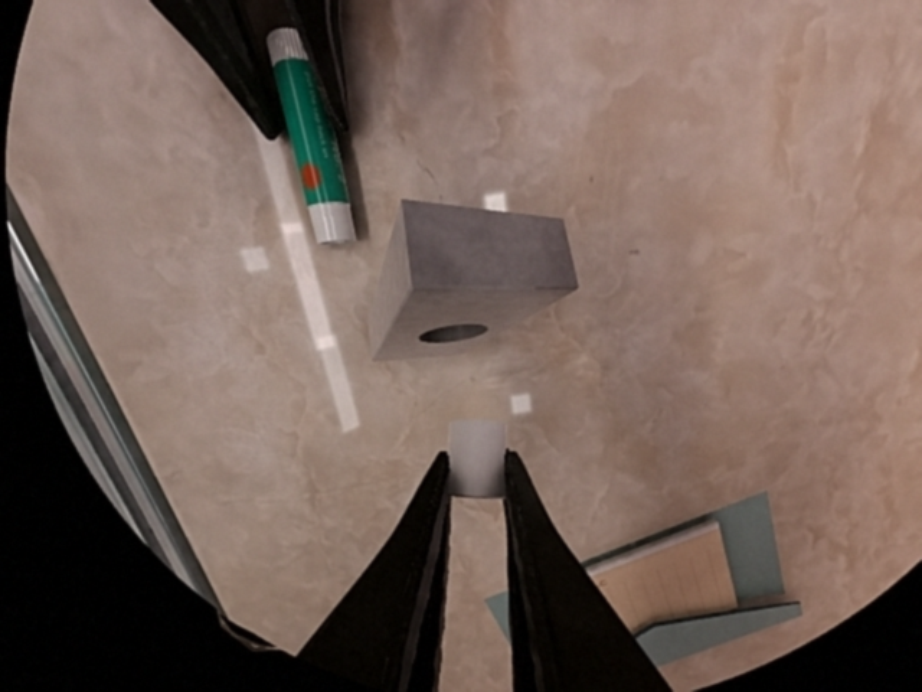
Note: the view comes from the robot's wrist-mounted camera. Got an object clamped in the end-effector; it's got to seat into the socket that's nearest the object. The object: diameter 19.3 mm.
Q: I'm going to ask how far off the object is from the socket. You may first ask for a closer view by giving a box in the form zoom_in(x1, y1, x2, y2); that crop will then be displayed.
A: zoom_in(380, 300, 640, 560)
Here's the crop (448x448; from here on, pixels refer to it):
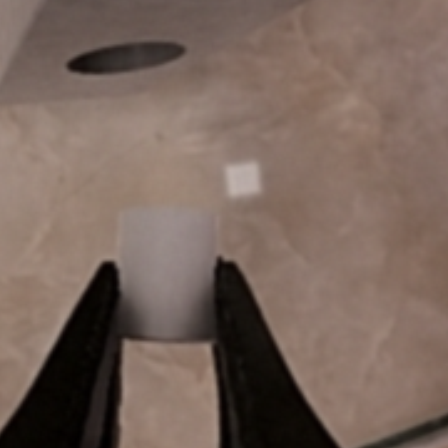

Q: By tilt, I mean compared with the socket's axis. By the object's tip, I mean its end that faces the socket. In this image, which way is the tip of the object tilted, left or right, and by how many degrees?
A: Right, 11 degrees

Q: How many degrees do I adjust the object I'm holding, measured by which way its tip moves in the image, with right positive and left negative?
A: -11°

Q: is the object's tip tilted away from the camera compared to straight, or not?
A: yes

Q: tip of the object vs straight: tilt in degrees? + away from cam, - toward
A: +13°

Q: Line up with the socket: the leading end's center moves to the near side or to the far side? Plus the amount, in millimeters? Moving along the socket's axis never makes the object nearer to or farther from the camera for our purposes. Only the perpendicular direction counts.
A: Unclear from this view: probably between 3.0 mm to the near side and 6.0 mm to the far side. I'd look again from closer, or from another side.
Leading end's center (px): (168, 215)
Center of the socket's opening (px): (126, 59)
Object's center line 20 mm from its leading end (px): (165, 328)
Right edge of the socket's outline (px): (186, 50)
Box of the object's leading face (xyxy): [119, 206, 218, 223]
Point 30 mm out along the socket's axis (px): (147, 205)
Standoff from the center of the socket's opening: 32.5 mm
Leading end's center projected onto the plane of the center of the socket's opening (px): (144, 56)
